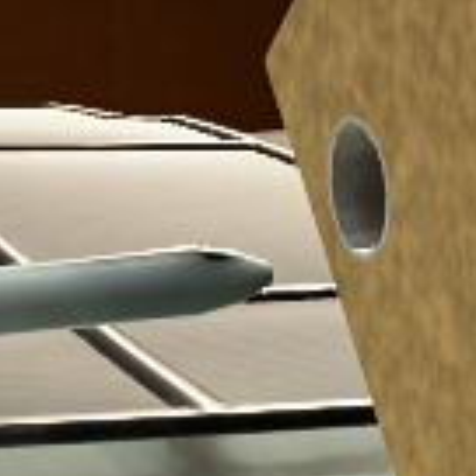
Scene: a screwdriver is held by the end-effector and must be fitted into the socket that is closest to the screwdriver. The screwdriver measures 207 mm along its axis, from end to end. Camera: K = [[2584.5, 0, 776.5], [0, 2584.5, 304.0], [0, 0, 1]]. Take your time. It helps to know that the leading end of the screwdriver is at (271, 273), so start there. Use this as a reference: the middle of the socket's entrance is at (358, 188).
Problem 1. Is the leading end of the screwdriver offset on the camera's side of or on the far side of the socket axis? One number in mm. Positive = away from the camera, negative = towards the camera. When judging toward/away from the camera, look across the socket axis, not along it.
-2.4
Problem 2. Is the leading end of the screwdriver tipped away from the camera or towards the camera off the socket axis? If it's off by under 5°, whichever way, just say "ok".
ok
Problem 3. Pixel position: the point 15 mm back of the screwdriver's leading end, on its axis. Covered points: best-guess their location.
(78, 292)
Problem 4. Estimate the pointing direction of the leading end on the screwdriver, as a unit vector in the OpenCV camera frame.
[0.86, -0.10, 0.51]
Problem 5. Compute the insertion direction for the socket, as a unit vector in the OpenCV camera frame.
[0.84, -0.11, 0.53]
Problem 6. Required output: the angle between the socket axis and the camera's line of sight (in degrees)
67°
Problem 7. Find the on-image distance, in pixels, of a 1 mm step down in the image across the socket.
12.5
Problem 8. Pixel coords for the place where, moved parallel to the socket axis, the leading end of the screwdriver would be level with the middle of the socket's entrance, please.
(378, 262)
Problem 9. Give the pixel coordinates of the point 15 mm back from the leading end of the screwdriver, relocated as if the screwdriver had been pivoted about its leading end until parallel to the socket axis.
(80, 294)
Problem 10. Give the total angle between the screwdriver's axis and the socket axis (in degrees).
2°
